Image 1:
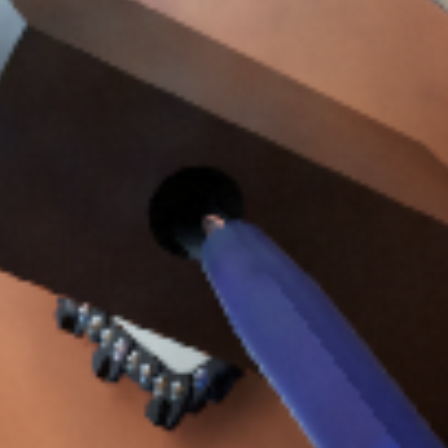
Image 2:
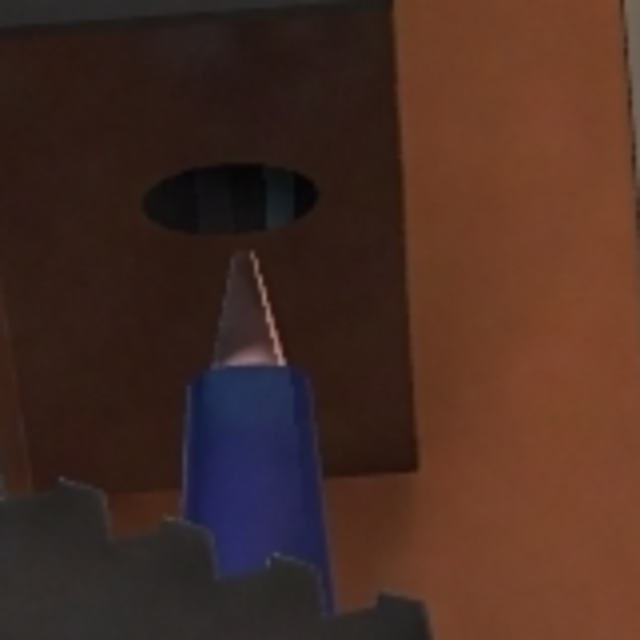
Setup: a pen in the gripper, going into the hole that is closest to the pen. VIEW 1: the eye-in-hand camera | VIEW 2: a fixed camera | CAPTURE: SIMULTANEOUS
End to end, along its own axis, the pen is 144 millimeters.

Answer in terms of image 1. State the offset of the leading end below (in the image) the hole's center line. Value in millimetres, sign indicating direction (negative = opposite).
-0.5

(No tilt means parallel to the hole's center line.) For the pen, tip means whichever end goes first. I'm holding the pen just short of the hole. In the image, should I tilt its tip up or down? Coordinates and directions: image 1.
Down

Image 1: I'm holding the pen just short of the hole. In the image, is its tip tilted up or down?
Up
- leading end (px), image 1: (208, 220)
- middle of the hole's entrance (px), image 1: (196, 212)
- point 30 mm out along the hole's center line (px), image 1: (284, 328)
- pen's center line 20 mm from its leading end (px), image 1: (275, 303)
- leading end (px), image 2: (243, 253)
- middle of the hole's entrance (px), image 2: (230, 199)
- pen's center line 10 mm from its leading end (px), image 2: (251, 414)
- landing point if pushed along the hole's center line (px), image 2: (239, 198)
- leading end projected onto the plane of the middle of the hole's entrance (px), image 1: (198, 207)
